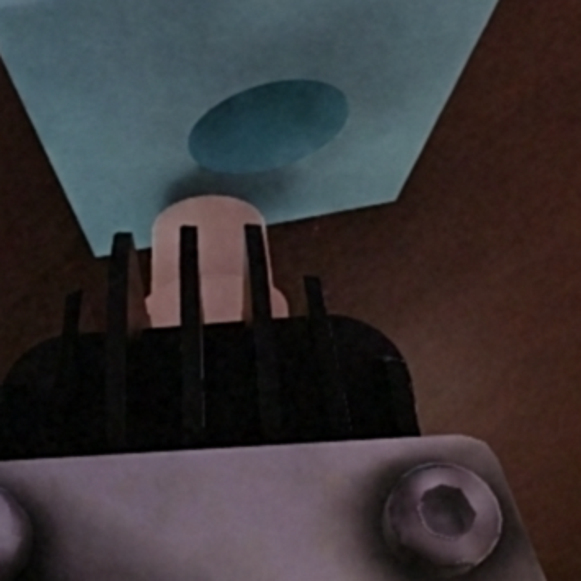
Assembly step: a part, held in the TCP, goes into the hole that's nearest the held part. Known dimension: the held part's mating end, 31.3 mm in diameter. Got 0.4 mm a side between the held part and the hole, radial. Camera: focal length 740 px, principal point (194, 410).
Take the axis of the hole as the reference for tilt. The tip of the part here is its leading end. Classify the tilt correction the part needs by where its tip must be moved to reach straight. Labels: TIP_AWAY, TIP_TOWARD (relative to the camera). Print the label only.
TIP_TOWARD

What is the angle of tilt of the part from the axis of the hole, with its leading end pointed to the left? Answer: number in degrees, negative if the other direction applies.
-6.5

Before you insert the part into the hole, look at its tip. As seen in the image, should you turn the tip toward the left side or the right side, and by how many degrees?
The left side, 6.5 degrees

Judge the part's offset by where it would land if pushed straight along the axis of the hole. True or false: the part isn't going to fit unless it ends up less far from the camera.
True

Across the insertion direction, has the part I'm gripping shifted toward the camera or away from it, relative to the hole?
It has shifted away from the camera.

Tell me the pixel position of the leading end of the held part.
(208, 225)

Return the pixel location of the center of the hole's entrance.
(268, 131)

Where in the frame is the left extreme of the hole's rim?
(188, 150)

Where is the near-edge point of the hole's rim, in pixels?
(263, 84)

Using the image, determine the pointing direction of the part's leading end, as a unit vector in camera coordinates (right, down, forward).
[-0.04, -0.95, 0.31]

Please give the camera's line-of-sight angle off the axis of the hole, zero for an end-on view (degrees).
61.3

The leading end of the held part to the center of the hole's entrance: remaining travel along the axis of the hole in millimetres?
8.9 mm

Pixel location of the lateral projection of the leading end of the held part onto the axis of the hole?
(277, 172)

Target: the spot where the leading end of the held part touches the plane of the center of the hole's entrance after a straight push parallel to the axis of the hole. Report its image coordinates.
(201, 188)
